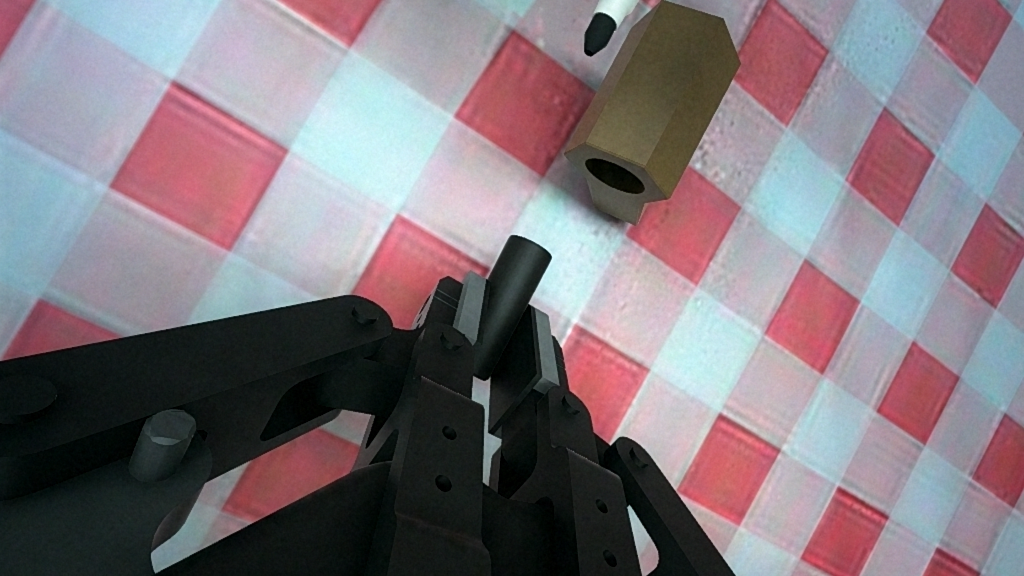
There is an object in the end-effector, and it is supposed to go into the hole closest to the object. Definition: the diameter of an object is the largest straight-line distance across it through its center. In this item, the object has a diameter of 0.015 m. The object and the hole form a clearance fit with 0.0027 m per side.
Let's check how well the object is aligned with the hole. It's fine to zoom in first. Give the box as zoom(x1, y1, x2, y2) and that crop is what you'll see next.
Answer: zoom(400, 140, 710, 450)
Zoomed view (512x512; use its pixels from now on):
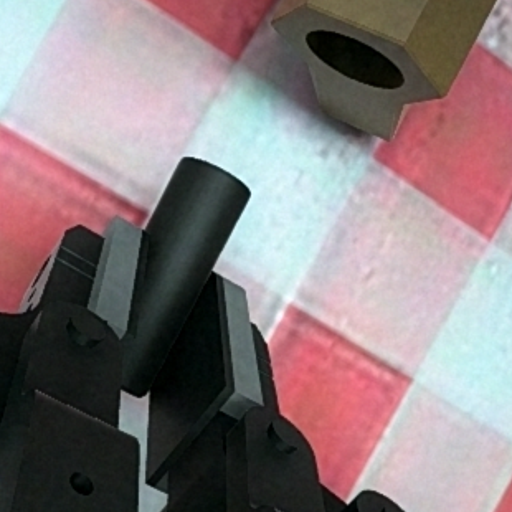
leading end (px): (215, 177)
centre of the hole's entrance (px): (354, 60)
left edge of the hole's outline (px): (306, 35)
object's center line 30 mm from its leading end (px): (141, 319)
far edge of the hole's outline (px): (343, 75)
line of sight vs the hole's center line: 71 deg
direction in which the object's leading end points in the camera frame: [0.45, -0.88, 0.16]
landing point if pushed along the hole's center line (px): (295, 28)
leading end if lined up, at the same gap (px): (274, 209)
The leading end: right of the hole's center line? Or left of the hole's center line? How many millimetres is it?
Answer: left, 13 mm
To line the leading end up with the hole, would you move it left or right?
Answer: right
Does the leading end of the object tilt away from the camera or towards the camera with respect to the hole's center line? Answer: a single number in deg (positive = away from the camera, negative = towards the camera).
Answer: 7
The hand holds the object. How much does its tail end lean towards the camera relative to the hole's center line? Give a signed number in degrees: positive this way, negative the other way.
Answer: 7
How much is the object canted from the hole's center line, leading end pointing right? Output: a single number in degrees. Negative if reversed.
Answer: -1
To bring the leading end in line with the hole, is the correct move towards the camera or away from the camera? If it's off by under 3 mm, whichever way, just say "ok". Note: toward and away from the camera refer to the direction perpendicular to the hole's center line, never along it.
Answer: ok
